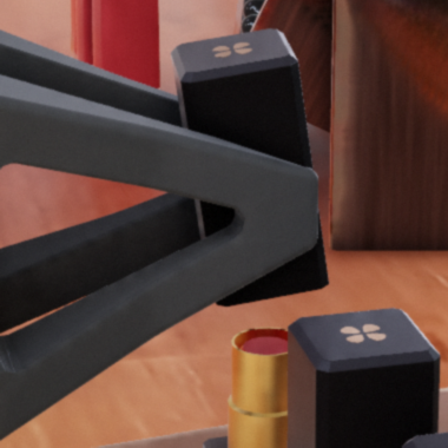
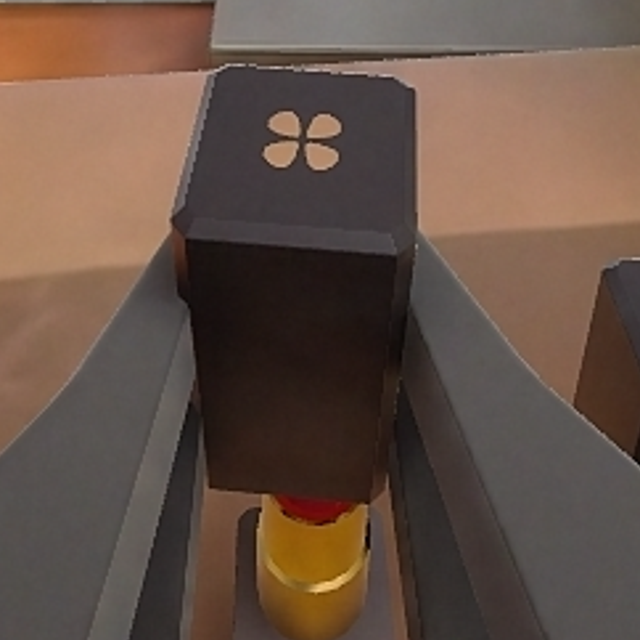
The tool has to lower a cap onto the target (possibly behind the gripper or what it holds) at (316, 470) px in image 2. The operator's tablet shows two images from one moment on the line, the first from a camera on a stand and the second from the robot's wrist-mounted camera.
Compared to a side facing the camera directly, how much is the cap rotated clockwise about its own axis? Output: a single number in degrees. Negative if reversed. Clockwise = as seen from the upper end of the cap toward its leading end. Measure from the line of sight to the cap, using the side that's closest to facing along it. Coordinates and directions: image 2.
4.8
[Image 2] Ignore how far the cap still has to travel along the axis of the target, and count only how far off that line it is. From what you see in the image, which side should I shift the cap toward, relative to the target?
The right
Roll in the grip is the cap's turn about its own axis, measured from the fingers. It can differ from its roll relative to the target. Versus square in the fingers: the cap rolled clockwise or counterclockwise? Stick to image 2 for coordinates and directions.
clockwise
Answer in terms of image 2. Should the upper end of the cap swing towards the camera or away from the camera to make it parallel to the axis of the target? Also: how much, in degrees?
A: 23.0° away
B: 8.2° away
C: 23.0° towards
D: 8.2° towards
B
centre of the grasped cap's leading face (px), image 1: [266, 276]
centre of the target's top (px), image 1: [267, 341]
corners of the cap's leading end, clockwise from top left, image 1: [204, 265], [312, 245], [330, 287], [217, 308]
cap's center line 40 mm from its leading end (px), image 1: [235, 70]
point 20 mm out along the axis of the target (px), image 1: [267, 240]
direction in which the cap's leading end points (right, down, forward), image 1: [0.12, 0.93, 0.36]
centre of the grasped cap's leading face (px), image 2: [298, 401]
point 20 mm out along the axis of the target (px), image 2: [320, 357]
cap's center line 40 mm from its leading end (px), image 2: [302, 169]
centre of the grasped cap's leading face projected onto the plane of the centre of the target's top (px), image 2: [297, 467]
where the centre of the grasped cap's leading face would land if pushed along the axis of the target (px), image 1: [266, 336]
